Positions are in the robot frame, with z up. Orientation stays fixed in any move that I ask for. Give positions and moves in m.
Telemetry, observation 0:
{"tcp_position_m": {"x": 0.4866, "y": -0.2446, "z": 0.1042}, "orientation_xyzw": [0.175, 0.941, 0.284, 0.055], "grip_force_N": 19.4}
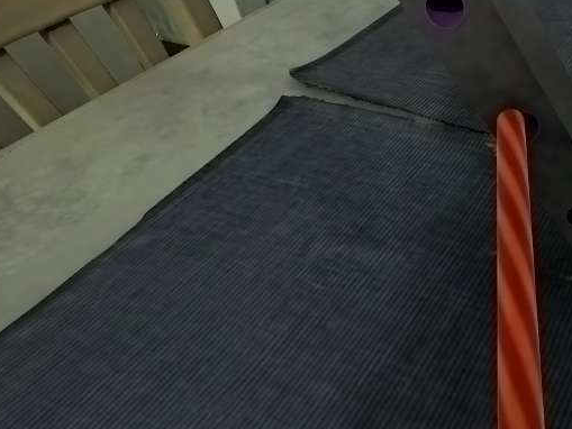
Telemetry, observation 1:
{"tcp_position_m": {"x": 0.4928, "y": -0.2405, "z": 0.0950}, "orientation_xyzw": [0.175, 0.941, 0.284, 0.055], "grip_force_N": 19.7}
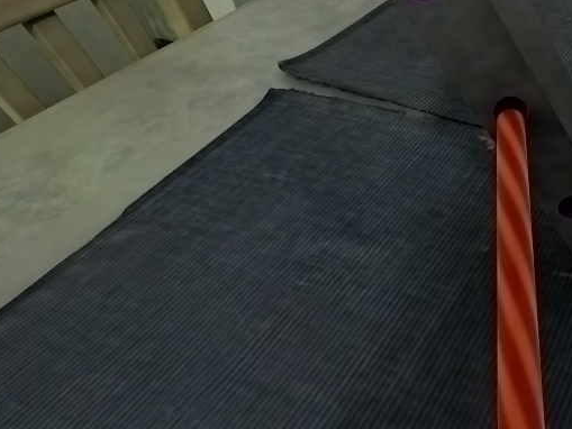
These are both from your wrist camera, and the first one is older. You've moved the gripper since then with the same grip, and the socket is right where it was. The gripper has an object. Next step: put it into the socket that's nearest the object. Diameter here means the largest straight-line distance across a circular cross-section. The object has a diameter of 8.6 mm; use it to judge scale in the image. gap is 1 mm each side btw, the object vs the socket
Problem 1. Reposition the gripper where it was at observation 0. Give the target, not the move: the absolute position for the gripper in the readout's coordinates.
{"x": 0.4866, "y": -0.2446, "z": 0.1042}
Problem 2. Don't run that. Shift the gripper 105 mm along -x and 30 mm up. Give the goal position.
{"x": 0.3878, "y": -0.2405, "z": 0.1250}
